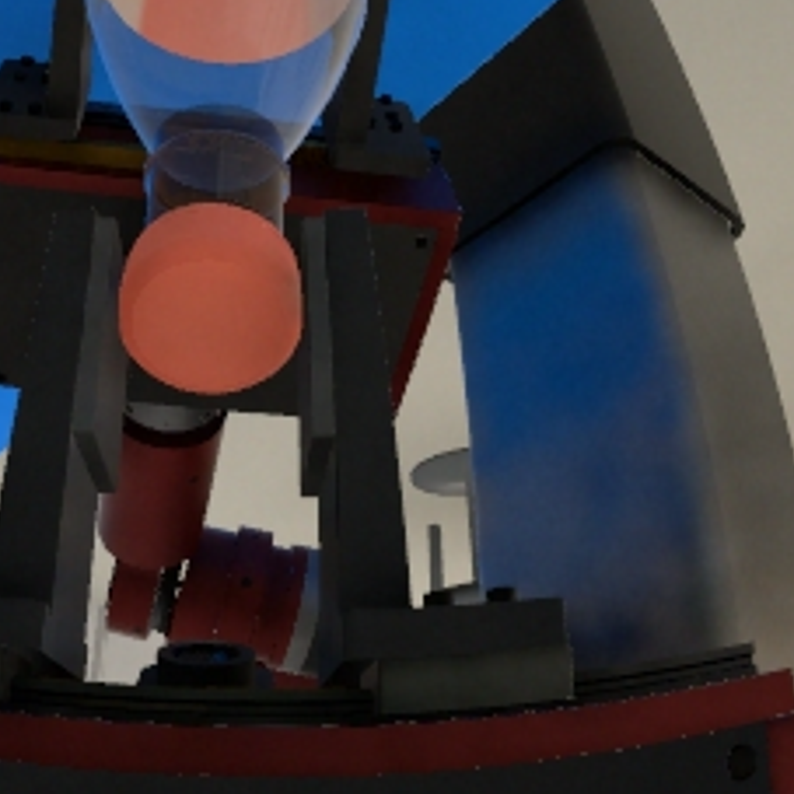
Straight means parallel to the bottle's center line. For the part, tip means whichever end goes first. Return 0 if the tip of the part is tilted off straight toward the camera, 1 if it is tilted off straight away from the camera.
1
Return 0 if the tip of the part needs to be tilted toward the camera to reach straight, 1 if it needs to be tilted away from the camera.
0
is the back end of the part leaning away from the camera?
no
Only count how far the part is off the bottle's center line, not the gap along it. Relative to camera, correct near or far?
Far
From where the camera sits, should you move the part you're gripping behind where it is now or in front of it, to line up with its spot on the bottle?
Behind
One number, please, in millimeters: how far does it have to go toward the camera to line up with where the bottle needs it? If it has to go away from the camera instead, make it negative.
-4 mm
